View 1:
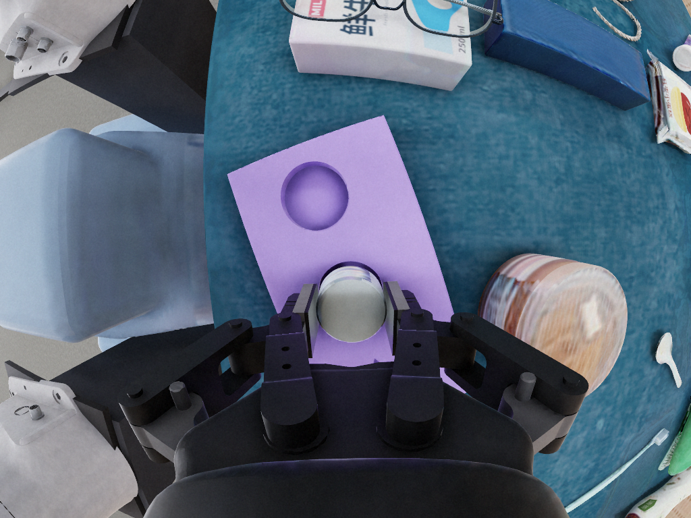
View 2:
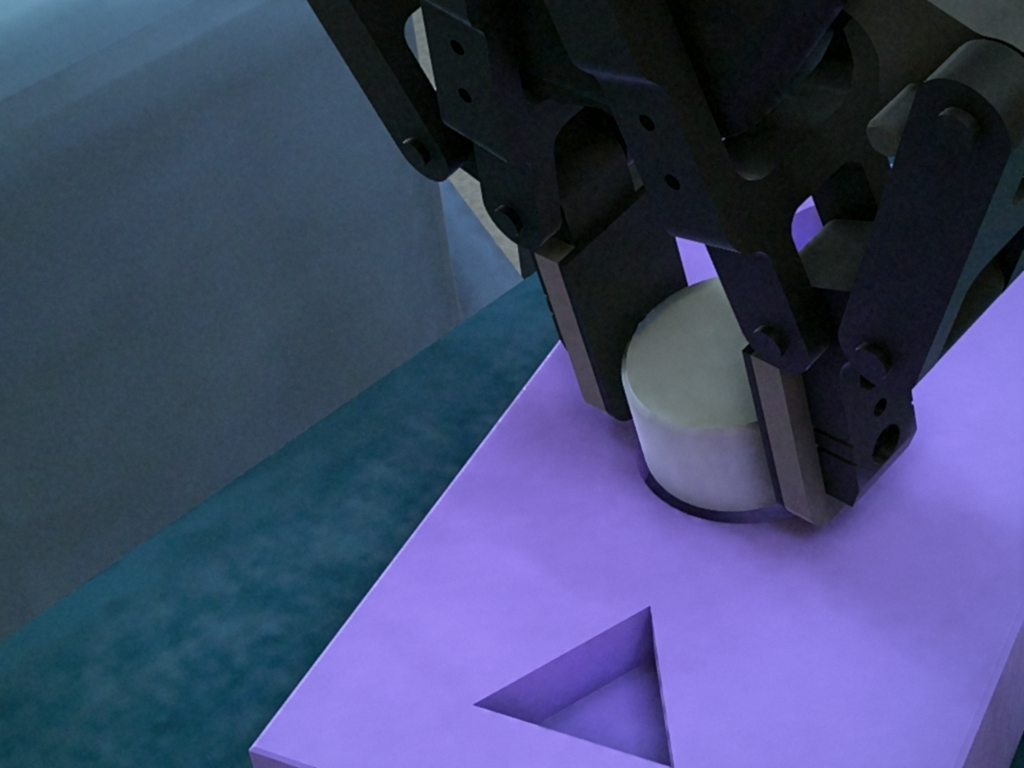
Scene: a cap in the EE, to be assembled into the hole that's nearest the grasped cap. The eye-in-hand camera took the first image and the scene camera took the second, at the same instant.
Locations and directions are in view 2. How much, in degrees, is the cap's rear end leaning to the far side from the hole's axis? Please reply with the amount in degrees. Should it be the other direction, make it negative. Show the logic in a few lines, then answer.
If it were straight, the cap would be seen about 50° from end-on
It's seen about 42° from end-on
Its rear end leans 50 - 42 = 8° to the near side, so its leading end points to the far side
So: -8
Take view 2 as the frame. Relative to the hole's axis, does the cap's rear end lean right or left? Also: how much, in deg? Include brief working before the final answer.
Leading end at x=746, y=427
10 mm back along its center line: x=736, y=384
If it were straight, that would be at x=743, y=378
The difference has a component of 8.0 px left
At about 6.44 px/mm, that's 8.0 / 6.44 = 1.2 mm
Its rear end leans asin(1.2 / 10) = 7° that way, so its leading end points right
So: Left, 7 degrees
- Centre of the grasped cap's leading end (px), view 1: x=351, y=297
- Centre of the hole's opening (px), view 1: x=351, y=295
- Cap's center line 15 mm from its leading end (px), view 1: x=351, y=309
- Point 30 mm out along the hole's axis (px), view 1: x=351, y=309
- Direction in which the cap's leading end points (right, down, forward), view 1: [0.00, -0.27, 0.96]
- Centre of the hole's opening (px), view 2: x=747, y=445
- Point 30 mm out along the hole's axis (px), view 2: x=740, y=294
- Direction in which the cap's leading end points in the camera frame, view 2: [0.24, 0.67, 0.70]
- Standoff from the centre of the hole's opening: 3.8 mm
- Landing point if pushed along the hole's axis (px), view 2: x=747, y=445
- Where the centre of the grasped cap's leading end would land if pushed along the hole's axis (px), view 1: x=351, y=295
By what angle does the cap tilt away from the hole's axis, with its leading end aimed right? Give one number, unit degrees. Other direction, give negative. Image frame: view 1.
0
